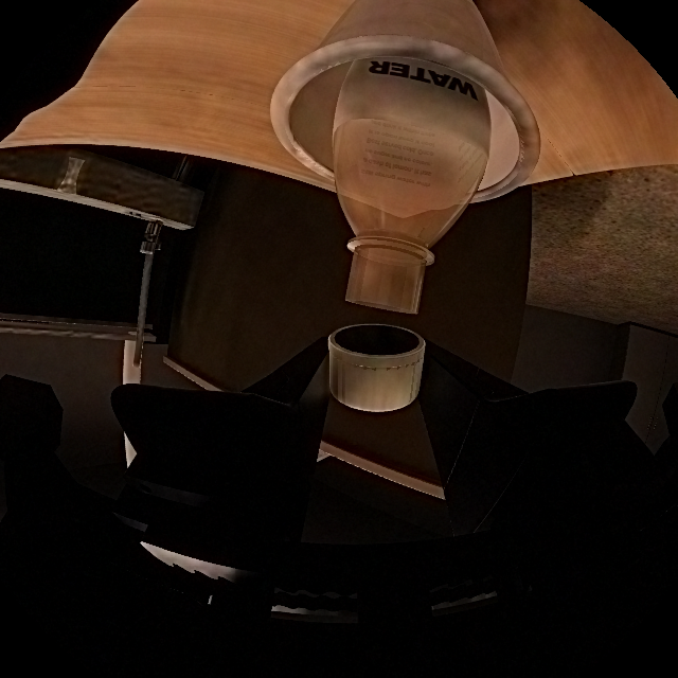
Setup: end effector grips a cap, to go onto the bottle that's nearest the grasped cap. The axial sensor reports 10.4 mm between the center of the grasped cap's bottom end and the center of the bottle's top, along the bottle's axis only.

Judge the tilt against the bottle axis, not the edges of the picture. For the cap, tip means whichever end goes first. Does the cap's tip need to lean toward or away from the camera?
It needs to lean away from the camera.
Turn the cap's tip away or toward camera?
away
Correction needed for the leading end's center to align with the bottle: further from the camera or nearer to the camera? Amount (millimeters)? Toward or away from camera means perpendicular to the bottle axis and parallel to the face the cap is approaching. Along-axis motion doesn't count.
Unclear from this view: probably between 5.0 mm nearer and 17.0 mm further. A closer look or another angle would help.
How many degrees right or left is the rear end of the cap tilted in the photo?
8° right.
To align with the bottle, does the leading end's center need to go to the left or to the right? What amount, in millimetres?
Left, 0.5 mm
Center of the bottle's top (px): [381, 306]
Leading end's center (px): [377, 337]
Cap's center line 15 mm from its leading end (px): [374, 377]
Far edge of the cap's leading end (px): [377, 323]
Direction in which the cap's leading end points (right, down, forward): [0.00, -0.94, -0.35]
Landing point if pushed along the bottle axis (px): [382, 307]
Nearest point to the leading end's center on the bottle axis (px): [375, 337]
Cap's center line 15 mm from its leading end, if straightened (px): [368, 381]
